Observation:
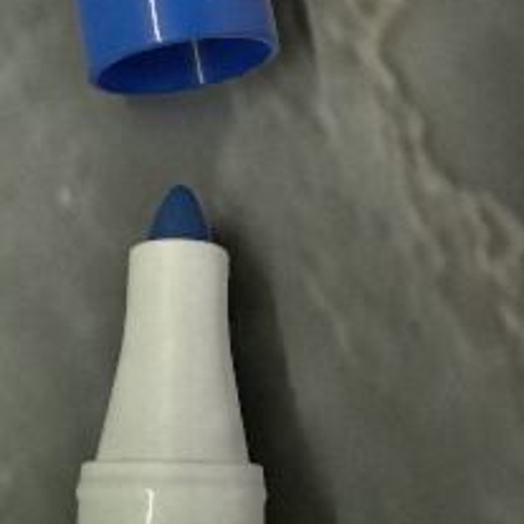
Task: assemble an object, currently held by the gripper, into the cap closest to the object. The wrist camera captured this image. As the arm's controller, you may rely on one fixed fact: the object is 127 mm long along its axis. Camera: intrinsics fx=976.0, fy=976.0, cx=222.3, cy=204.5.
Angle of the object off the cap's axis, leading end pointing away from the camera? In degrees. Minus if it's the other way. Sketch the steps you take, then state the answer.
If it were straight, the object would be seen about 81° from end-on
It's seen about 71° from end-on
Its tail end leans 81 - 71 = 10° towards the camera, so its leading end points away from the camera
Answer: 10
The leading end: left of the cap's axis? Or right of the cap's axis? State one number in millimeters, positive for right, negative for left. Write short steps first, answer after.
Leading end at [180, 185], cap at [184, 67]
Gap along the axis ≈ 8.5 mm
Pushed straight in, it lands at [160, 71]
Its miss has a component of 24.6 px left
Scale that way ≈ 13.8 px/mm
Offset = 24.6 / 13.8 = 1.8 mm
Answer: -1.8
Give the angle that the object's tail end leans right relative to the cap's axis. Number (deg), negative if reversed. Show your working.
Leading end at [180, 185]
20 mm back along its center line: [172, 476]
If it were straight, that would be at [232, 467]
The difference has a component of 58.7 px left
At about 14.93 px/mm, that's 58.7 / 14.93 = 3.9 mm
Its tail end leans asin(3.9 / 20) = 11° that way, so its leading end points right
Answer: -11
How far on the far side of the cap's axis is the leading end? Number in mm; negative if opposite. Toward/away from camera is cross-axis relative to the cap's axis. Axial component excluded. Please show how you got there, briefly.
Leading end at [180, 185], cap at [184, 67]
Gap along the axis ≈ 8.5 mm
Pushed straight in, it lands at [160, 71]
Its miss has a component of 0.1 px towards the camera
Scale that way ≈ 3.67 px/mm
Offset = 0.1 / 3.67 = 0.0 mm
Answer: 0.0
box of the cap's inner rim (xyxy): [101, 38, 267, 92]
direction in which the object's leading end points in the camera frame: [0.02, -0.95, 0.30]
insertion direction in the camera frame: [-0.18, -0.98, 0.12]
